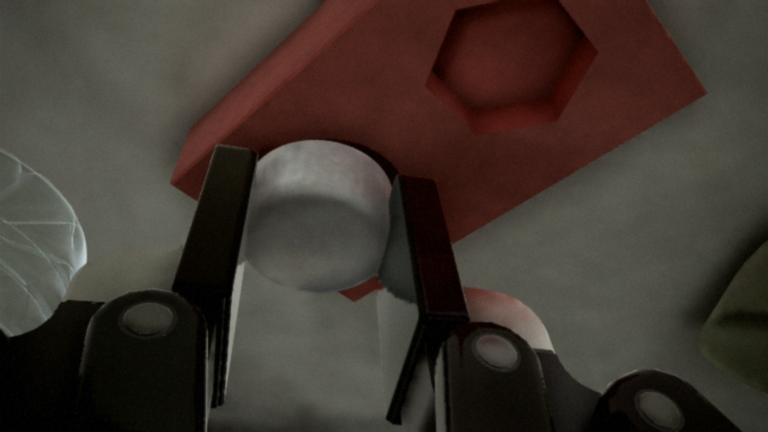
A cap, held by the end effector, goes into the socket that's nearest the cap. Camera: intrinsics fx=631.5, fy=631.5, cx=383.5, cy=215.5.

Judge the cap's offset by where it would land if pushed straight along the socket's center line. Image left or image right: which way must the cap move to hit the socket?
Image right

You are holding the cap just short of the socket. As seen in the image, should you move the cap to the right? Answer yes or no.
Yes

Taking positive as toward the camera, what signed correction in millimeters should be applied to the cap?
-4 mm

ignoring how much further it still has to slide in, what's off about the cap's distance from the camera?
it's too close

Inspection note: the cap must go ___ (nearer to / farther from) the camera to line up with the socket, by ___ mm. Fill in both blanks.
Farther from, 4 mm
